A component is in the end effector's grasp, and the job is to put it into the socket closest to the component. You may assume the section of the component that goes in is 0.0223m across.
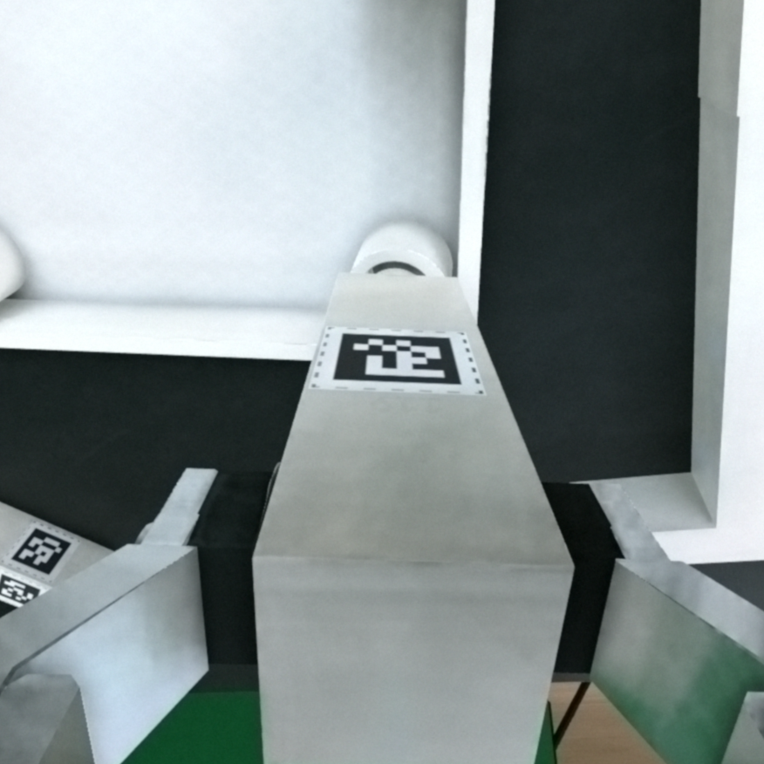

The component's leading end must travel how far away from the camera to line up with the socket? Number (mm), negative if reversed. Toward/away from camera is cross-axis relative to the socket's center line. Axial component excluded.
2.0
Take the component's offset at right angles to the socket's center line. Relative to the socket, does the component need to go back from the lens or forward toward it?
Back from the lens, 2.0 mm.
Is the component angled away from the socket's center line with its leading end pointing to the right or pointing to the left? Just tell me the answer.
Left
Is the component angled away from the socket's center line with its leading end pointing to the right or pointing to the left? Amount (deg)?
Left, 5°
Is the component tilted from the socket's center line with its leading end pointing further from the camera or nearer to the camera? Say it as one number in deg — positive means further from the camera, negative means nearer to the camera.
11
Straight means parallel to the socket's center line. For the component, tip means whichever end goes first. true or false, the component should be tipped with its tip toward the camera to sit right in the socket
true
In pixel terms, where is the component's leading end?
(394, 300)
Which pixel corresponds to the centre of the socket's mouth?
(395, 297)
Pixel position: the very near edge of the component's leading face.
(401, 268)
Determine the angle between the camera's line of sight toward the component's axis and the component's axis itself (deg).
18°
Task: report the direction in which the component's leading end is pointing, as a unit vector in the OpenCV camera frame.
[-0.01, -0.37, 0.93]
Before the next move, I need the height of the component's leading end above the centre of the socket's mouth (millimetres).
5.7 mm
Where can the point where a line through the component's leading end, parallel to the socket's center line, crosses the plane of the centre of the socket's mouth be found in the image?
(396, 291)
